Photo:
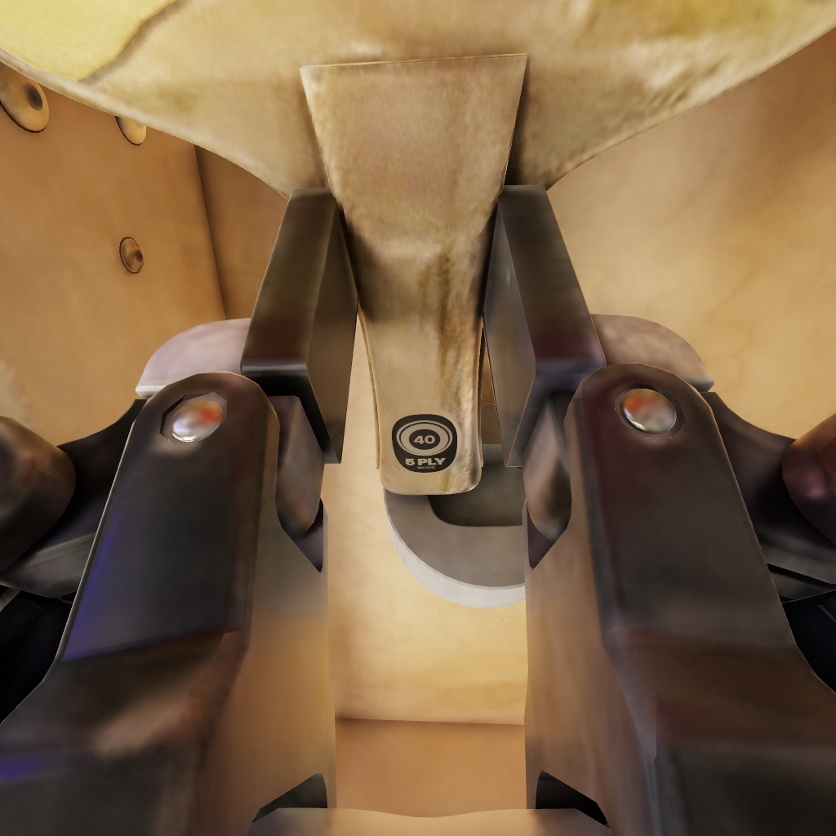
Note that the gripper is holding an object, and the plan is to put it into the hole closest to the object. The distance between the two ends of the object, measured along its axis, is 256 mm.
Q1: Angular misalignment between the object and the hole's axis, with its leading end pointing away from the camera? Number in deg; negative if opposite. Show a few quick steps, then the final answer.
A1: If it were straight, the object would be seen about 30° from end-on
It's seen about 31° from end-on
Its rear end leans 31 - 30 = 1° further from the camera, so its leading end points nearer to the camera
Final answer: -1

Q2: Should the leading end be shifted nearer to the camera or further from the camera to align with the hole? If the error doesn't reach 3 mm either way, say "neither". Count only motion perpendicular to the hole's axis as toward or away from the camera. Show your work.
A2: Leading end at (429, 461), hole at (485, 482)
Gap along the axis ≈ 1.6 mm
Pushed straight in, it lands at (429, 464)
Its miss has a component of 11.0 px further from the camera
Scale that way ≈ 2.77 px/mm
Offset = 11.0 / 2.77 = 4.0 mm
Final answer: Nearer

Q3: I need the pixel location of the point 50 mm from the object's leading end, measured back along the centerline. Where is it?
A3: (429, 347)

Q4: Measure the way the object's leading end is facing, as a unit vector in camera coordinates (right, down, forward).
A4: [0.02, 0.60, 0.80]

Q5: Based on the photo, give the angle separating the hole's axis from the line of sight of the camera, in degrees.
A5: 28 degrees

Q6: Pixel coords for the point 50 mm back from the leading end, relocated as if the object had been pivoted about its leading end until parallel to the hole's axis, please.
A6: (429, 350)

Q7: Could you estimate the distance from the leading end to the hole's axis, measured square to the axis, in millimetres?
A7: 18.7 mm

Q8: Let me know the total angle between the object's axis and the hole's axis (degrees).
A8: 1 degree
